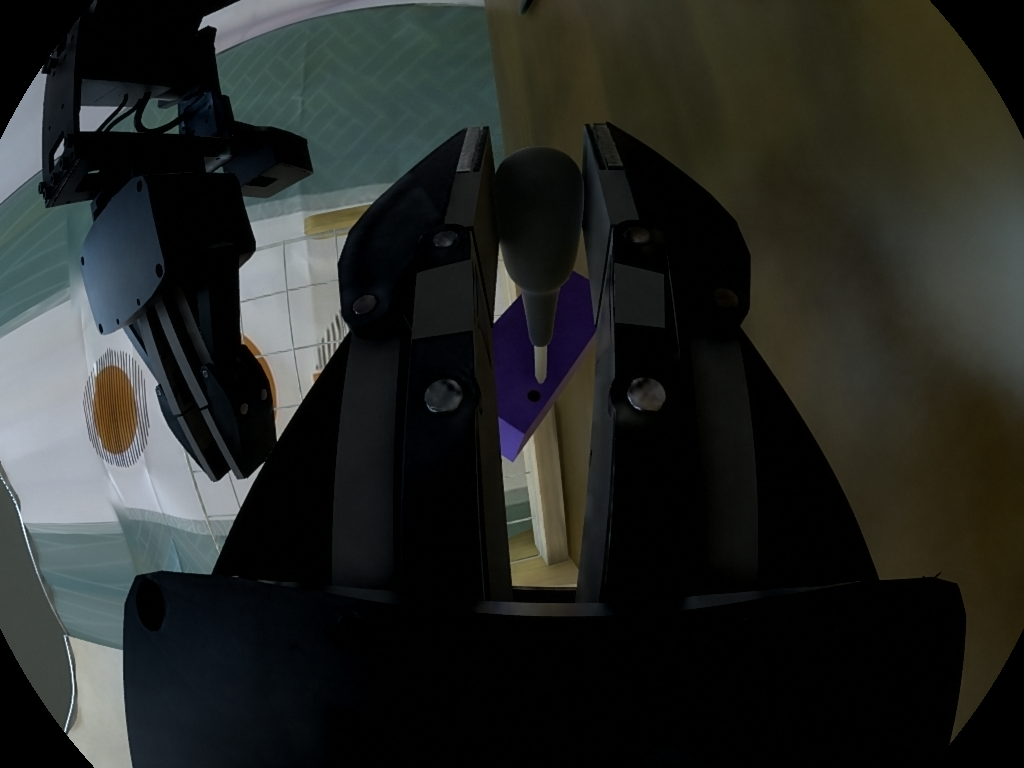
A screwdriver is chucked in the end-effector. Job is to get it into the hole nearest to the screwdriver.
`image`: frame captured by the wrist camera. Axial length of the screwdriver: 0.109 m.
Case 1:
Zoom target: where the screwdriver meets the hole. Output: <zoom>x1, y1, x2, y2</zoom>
<zoom>500, 320, 600, 420</zoom>
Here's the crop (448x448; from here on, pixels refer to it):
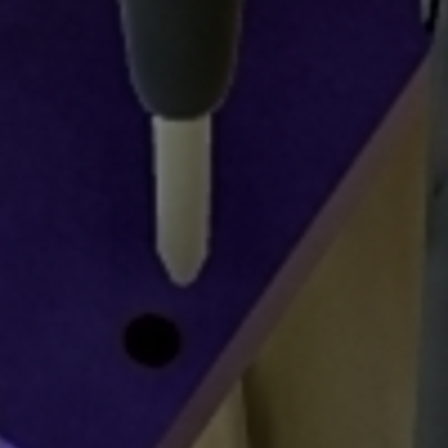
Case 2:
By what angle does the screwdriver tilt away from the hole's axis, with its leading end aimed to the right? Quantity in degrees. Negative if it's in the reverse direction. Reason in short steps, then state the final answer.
Leading end at [183, 274]
30 mm back along its center line: [182, 113]
If it were straight, that would be at [245, 107]
The difference has a component of 56.6 px to the left
At about 12.02 px/mm, that's 56.6 / 12.02 = 4.7 mm
Its back end leans asin(4.7 / 30) = 9° that way, so its leading end points to the right
So: +9
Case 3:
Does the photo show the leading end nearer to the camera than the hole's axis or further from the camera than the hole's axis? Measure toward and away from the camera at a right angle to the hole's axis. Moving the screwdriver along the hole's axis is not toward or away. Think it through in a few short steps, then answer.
Leading end at [183, 274], hole at [152, 340]
Gap along the axis ≈ 1.7 mm
Pushed straight in, it lands at [180, 282]
Its miss has a component of 64.1 px further from the camera
Scale that way ≈ 8.99 px/mm
Offset = 64.1 / 8.99 = 7.1 mm
So: Further
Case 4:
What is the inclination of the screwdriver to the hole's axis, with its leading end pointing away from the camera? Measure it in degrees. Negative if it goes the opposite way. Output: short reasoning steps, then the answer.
Leading end at [183, 274]
30 mm back along its center line: [182, 113]
If it were straight, that would be at [245, 107]
The difference has a component of 24.2 px nearer to the camera
At about 9.83 px/mm, that's 24.2 / 9.83 = 2.5 mm
Its back end leans asin(2.5 / 30) = 5° that way, so its leading end points further from the camera
So: +5
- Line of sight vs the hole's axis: 27 degrees
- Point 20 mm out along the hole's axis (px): [188, 241]
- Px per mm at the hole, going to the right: 10.3
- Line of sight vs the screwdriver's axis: 26 degrees
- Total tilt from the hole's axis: 10 degrees
